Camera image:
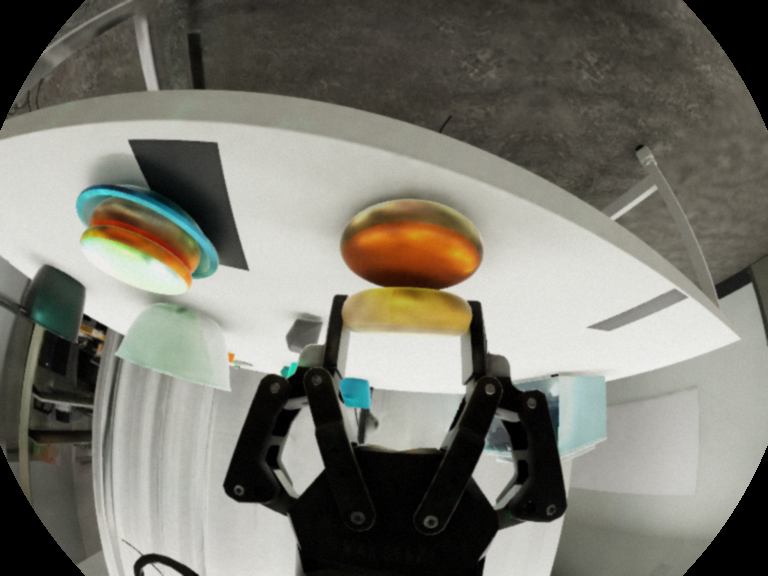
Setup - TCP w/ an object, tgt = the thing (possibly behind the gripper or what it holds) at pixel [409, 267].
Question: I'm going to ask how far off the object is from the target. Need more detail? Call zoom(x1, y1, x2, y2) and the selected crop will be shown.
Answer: zoom(310, 140, 550, 380)
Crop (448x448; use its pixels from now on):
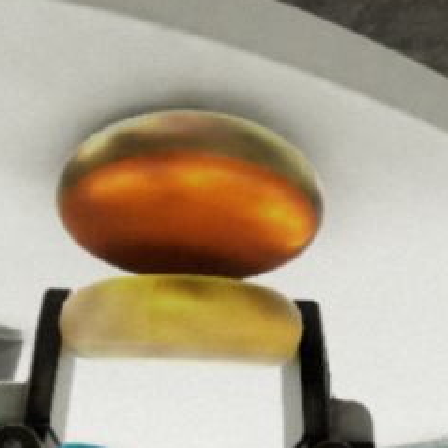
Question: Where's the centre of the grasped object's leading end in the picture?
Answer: [185, 293]
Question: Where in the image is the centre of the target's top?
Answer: [186, 238]
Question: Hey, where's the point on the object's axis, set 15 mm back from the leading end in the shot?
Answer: [182, 349]
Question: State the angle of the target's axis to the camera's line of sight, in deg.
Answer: 61°
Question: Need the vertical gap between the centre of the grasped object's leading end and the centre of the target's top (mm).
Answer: 7 mm
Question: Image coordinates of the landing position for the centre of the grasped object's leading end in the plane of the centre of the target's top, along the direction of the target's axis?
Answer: [186, 268]
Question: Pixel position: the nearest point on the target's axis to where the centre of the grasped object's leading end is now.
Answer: [185, 265]
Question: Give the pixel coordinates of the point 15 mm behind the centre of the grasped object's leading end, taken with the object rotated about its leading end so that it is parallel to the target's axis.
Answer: [183, 347]
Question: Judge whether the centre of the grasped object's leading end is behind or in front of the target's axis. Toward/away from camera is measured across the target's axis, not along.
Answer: Behind
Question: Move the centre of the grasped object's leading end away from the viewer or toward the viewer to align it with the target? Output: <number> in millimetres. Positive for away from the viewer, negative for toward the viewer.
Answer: -17
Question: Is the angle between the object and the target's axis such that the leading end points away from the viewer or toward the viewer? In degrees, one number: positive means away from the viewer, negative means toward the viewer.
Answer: -12
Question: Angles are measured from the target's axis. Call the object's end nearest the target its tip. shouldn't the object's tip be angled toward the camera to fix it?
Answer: no
